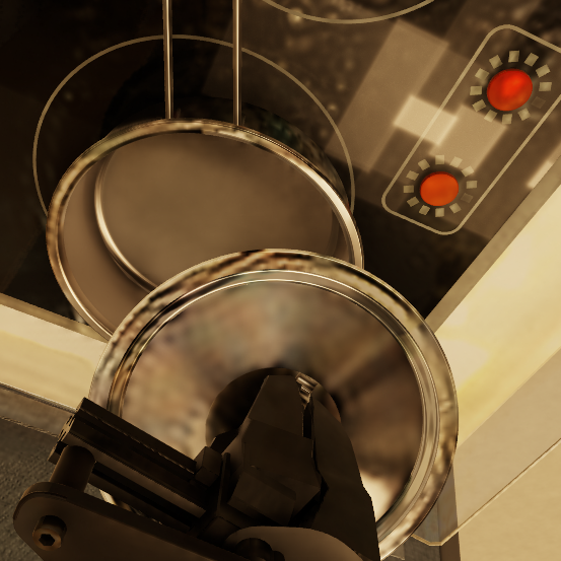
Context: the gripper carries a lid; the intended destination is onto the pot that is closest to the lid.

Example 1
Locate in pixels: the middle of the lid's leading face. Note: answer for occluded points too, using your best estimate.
[272, 427]
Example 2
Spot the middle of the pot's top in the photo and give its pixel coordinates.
[202, 267]
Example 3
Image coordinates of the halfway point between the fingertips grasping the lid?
[277, 419]
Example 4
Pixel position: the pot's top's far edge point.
[186, 376]
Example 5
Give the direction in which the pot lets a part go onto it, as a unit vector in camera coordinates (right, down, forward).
[0.12, -0.61, 0.79]
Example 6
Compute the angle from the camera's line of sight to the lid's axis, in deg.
25.1
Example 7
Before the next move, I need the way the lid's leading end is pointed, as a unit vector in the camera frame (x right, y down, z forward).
[-0.02, -0.21, 0.98]
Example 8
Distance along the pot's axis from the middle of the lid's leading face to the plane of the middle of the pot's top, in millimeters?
44.1 mm
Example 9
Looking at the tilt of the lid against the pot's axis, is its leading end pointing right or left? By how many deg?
3.5° left
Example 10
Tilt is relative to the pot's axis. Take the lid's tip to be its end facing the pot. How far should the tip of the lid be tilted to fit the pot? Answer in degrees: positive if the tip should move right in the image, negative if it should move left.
+3.5°
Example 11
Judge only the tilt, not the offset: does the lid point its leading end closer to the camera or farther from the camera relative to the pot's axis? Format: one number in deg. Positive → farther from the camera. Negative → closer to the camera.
26.3
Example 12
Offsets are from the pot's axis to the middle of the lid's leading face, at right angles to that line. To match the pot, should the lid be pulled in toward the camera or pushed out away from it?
Pulled in
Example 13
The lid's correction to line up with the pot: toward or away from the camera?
Toward
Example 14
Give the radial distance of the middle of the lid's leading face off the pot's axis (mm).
32.4
